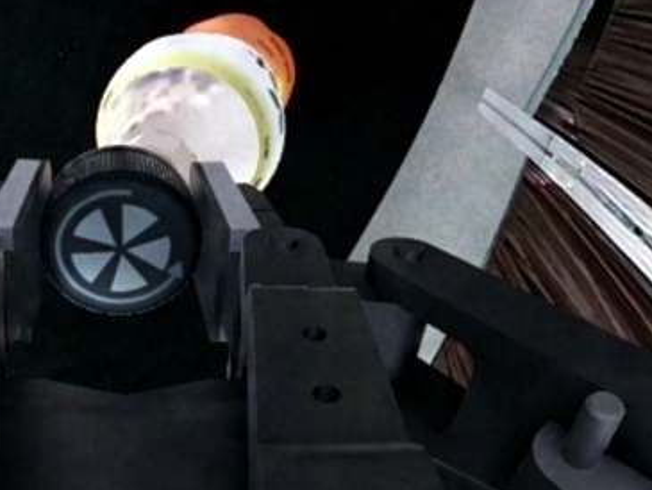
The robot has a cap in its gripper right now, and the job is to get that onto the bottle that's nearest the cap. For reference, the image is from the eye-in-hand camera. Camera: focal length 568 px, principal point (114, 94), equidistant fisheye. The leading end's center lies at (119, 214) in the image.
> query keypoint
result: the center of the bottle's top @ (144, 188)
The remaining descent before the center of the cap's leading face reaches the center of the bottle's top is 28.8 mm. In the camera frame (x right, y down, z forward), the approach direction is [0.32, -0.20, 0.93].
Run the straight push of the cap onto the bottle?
No. Tilt the cap's tail end 19° left, pivoting on its leading end. Shift the cap 2.6 mm left and 5.2 mm down in the image. Then slide it straight on.
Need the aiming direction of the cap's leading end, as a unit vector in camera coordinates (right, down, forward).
[0.00, -0.21, 0.98]
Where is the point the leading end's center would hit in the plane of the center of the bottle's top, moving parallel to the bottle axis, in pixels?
(154, 171)
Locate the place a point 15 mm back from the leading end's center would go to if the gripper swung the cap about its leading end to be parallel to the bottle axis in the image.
(95, 245)
